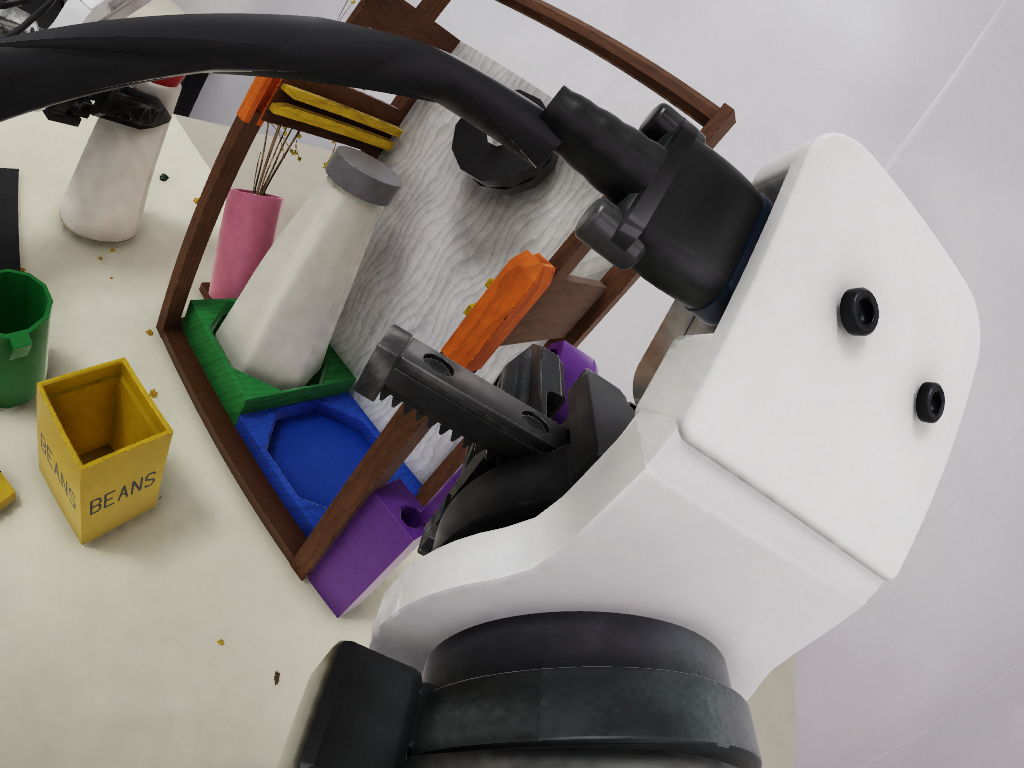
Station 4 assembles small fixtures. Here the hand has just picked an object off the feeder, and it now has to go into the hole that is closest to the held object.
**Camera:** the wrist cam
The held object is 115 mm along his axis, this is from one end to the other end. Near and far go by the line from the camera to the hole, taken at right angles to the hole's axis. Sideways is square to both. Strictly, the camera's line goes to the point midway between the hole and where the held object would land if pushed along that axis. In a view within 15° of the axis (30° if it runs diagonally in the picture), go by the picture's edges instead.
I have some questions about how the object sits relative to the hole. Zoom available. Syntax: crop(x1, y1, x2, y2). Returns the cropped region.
crop(370, 470, 470, 570)
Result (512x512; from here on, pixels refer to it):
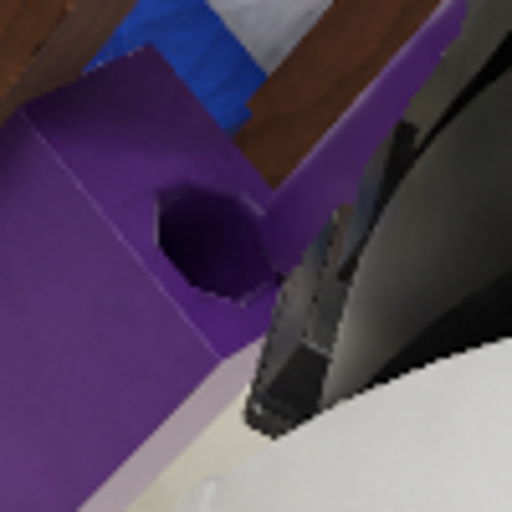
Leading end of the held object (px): (295, 248)
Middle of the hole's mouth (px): (219, 237)
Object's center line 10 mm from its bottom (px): (339, 201)
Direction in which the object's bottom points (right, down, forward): [-0.51, 0.61, 0.60]
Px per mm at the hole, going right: 11.0
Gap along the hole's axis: 3 mm
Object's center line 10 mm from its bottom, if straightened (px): (352, 188)
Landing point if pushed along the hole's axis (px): (280, 264)

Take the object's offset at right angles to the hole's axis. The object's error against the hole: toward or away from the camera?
Away

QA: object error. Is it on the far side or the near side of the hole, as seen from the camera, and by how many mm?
Far side, 3 mm

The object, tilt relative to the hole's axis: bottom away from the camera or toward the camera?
Away

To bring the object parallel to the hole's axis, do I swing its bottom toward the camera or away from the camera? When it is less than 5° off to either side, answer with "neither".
Toward
